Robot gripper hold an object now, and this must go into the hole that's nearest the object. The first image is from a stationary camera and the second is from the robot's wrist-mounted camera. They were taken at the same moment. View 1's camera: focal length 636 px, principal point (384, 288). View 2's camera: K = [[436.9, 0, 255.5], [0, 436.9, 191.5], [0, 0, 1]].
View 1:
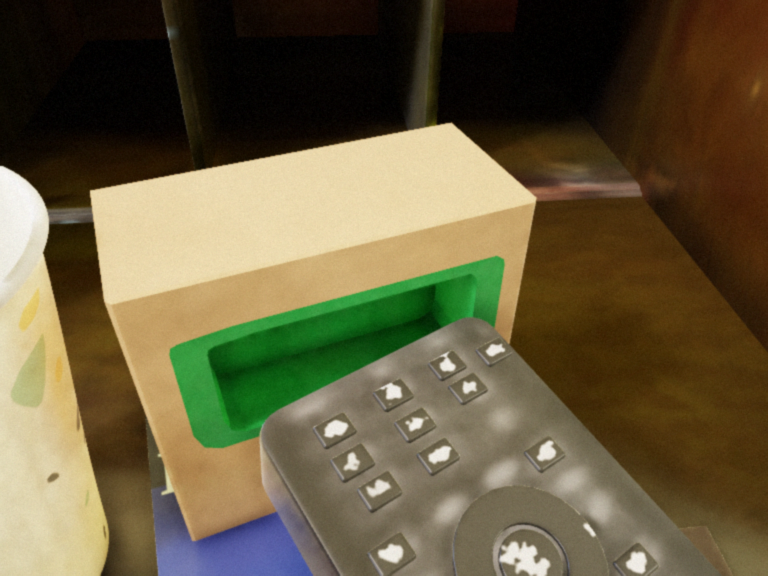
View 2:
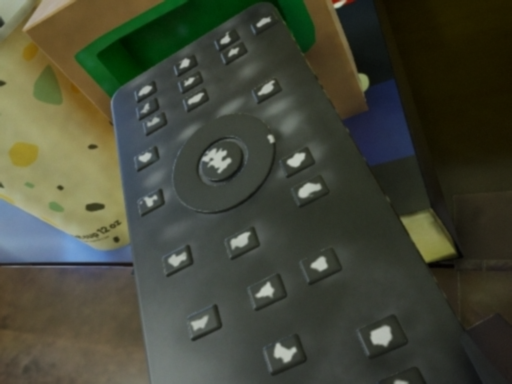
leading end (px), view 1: (368, 388)
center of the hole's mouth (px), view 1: (353, 354)
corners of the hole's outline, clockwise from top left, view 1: (205, 345), (478, 271), (467, 360), (227, 437)
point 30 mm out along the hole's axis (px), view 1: (409, 459)
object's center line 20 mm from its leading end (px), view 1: (421, 461)
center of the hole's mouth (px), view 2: (195, 49)
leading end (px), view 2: (203, 70)
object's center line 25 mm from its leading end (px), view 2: (222, 123)
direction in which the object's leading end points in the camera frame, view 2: [-0.28, -0.77, 0.58]
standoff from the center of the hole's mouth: 0.7 cm
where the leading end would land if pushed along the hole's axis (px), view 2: (205, 59)
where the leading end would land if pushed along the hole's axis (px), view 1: (357, 367)

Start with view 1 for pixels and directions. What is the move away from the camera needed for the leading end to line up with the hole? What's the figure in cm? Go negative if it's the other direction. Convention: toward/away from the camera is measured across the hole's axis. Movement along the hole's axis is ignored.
-0.5

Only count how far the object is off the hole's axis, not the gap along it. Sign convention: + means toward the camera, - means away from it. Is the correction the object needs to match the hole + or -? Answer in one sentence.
The correction is +.

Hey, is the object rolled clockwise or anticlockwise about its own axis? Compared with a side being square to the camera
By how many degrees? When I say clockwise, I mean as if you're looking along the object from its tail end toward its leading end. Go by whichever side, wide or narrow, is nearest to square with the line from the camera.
23.1 degrees clockwise

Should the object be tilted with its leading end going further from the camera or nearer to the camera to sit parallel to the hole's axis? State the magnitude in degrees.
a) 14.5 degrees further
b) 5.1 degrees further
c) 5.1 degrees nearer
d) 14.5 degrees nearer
a

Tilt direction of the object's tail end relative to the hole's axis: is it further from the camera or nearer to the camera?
further

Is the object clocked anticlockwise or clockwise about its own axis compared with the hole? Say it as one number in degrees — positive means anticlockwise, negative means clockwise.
-1.3

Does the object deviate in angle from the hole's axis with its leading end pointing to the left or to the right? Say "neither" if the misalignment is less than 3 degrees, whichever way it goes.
left

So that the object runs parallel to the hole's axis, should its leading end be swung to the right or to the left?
right
